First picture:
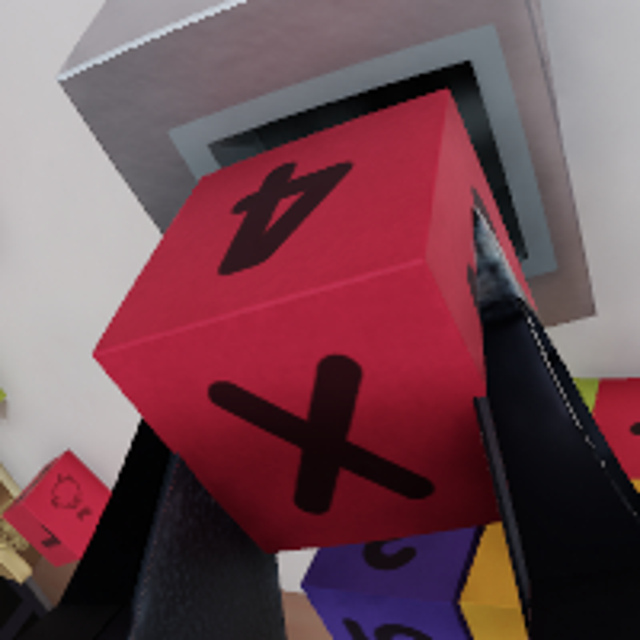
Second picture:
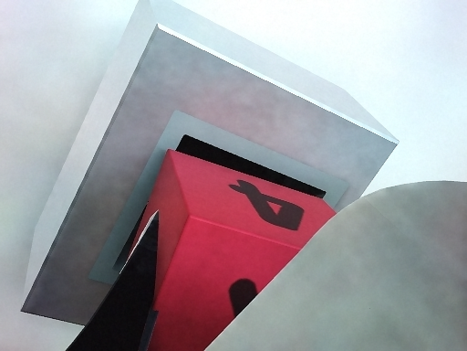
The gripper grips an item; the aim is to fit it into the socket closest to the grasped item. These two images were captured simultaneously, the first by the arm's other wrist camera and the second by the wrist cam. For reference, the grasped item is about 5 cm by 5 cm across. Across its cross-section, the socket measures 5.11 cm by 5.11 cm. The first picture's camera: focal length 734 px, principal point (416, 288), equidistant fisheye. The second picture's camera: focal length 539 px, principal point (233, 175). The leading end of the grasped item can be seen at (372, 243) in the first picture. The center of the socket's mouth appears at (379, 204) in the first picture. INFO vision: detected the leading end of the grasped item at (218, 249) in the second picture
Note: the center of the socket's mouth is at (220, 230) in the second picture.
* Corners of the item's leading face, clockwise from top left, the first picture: (201, 175), (448, 86), (536, 308), (317, 362)
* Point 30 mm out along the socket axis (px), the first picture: (384, 316)
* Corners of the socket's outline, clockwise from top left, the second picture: (184, 133), (326, 192), (248, 307), (111, 269)
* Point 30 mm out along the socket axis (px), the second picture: (240, 295)
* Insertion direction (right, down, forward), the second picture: [-0.21, -0.49, 0.84]
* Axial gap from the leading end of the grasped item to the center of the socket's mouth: 9.4 mm
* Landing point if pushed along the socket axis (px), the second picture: (212, 231)
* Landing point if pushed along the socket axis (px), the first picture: (371, 211)
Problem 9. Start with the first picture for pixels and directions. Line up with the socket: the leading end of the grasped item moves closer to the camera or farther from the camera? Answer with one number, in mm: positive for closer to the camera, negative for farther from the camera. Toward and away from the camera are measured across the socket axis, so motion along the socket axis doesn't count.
1.8
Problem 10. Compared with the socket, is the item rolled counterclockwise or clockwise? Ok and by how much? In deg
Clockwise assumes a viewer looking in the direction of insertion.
5° counterclockwise
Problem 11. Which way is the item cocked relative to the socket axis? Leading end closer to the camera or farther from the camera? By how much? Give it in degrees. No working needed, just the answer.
8° farther
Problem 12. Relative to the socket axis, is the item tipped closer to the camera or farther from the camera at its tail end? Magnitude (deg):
8° closer
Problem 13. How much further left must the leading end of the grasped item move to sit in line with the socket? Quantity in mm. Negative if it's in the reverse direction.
-1.6
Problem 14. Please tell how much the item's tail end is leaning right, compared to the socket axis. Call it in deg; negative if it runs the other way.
-9
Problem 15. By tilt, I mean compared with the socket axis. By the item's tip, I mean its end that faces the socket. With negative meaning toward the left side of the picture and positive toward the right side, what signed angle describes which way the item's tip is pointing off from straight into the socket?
+9°
